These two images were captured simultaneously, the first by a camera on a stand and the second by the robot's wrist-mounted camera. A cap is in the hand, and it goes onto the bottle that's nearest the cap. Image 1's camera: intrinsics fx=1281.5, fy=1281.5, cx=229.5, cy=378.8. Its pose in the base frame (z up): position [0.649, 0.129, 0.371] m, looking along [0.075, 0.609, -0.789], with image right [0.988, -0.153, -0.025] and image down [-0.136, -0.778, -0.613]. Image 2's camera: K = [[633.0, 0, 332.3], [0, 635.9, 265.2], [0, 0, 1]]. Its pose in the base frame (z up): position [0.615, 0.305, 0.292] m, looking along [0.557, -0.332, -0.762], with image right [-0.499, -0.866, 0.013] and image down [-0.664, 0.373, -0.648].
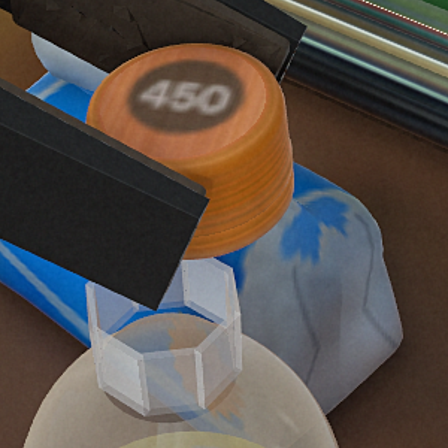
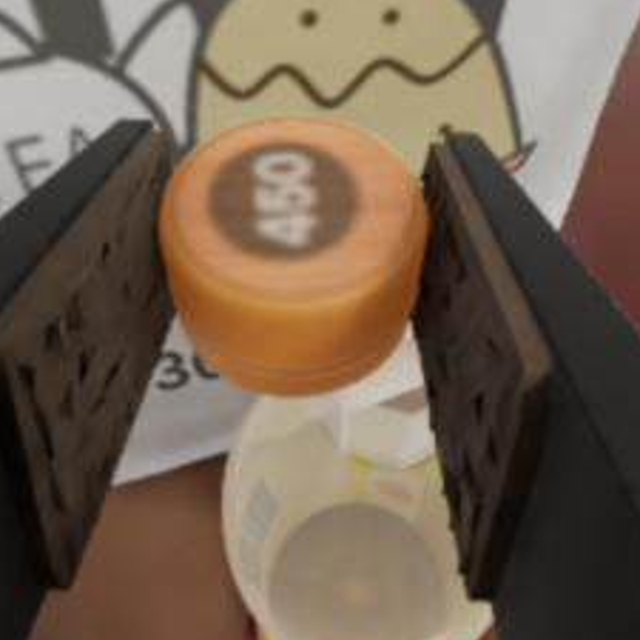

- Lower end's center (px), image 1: (197, 190)
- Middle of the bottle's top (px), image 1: (162, 299)
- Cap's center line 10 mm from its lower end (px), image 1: (190, 144)
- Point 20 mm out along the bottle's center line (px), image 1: (153, 212)
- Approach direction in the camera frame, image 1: [0.02, 0.61, 0.79]
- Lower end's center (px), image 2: (296, 290)
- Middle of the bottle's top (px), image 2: (397, 342)
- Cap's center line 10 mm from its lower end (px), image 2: (295, 245)
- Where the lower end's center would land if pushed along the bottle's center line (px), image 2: (298, 337)
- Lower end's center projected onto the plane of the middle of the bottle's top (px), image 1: (200, 238)
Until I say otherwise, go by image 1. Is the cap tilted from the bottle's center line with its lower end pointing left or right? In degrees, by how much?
Right, 4°
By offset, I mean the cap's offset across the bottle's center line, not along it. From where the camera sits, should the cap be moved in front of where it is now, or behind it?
in front
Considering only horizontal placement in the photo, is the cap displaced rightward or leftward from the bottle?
It's displaced rightward.
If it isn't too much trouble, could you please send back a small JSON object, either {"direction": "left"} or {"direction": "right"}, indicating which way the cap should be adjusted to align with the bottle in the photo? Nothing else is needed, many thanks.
{"direction": "left"}
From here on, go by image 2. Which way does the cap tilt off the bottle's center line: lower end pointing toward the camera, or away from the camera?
Away
